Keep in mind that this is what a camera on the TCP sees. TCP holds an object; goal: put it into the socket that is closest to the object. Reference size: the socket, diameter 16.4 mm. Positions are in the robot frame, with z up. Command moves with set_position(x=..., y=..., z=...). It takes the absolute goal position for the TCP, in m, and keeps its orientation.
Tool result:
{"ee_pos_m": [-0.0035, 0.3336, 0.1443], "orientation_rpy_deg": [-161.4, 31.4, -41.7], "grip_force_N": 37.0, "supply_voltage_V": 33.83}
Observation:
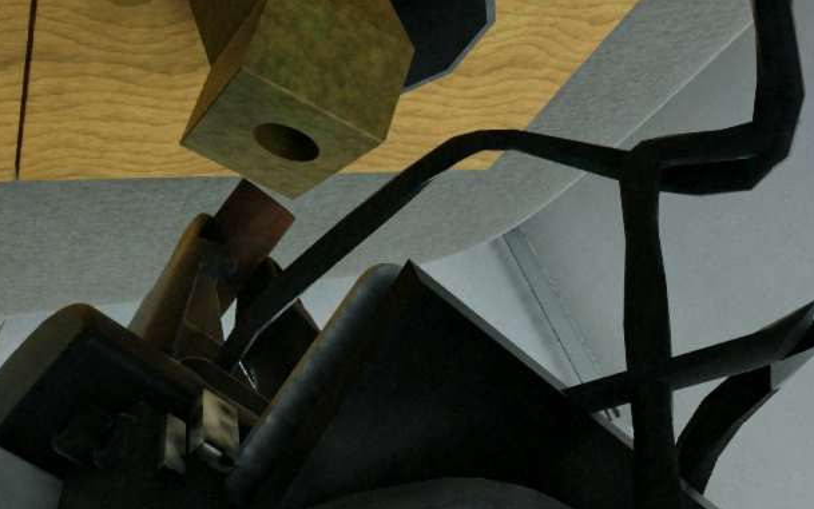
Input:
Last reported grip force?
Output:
37.0 N
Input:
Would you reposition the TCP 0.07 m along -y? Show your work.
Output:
Now at [-0.0035, 0.3336, 0.1443]
Move by [0.0000, -0.0700, 0.0000]
x: -0.0035 + 0.0000 = -0.0035
y: 0.3336 - 0.0700 = 0.2636
z: 0.1443 + 0.0000 = 0.1443
=> set_position(x=-0.0035, y=0.2636, z=0.1443)
